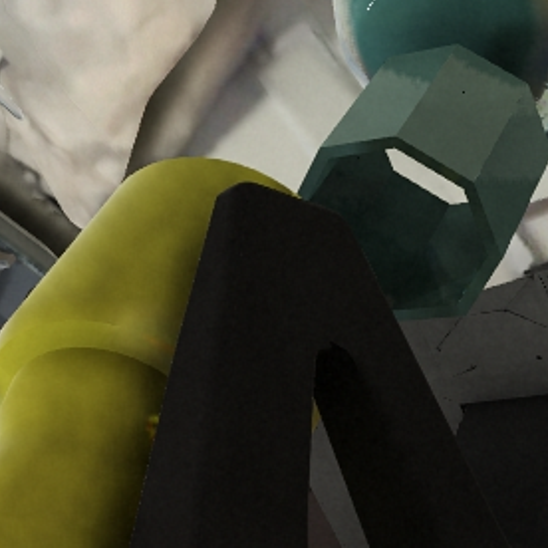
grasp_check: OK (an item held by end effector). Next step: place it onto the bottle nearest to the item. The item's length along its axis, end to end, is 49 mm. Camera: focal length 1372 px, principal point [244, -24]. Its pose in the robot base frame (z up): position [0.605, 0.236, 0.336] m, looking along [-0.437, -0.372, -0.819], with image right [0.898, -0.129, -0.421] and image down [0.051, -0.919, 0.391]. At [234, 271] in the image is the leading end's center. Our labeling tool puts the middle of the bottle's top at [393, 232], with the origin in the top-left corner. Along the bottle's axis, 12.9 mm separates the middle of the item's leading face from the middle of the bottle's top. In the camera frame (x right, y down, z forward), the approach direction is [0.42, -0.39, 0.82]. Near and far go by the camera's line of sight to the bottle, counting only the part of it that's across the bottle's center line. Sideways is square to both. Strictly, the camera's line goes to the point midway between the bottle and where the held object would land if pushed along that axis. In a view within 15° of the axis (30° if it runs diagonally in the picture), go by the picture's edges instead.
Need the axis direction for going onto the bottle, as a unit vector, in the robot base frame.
[0.00, 0.00, -1.00]

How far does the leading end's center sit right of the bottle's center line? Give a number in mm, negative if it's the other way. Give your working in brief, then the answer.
Leading end at [234, 271], bottle at [393, 232]
Gap along the axis ≈ 12.9 mm
Pushed straight on, it lands at [284, 204]
Its miss has a component of 105.4 px left
Scale that way ≈ 9.36 px/mm
Offset = 105.4 / 9.36 = 11.3 mm
Answer: -11.3

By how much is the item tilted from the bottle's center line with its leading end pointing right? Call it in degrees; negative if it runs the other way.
-2

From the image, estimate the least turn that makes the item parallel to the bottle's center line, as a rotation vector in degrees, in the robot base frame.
[-2, -1, 0]

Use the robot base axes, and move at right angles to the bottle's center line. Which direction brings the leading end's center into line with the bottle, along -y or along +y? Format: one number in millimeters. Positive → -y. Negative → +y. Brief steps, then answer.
Move right ≈ 11.3 mm, along [0.83, -0.56, 0.00]
Move farther from the camera ≈ -5.6 mm, along [-0.56, -0.83, 0.00]
y: 11.3 × -0.56 + -5.6 × -0.83 = -1.7 mm
Answer: 1.7

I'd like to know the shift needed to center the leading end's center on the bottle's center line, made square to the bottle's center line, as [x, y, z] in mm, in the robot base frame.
[12.5, -1.6, 0.0]

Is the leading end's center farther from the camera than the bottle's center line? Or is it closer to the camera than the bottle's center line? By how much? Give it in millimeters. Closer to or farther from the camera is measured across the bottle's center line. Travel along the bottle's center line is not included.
5.6 mm farther

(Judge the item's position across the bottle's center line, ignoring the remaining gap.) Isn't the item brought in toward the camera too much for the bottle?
No

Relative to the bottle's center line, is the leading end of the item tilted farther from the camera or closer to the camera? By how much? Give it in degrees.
1° closer
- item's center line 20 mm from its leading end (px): [145, 403]
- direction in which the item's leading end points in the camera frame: [0.40, -0.42, 0.82]
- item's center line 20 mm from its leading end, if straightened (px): [140, 396]
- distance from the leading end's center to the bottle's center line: 12.6 mm
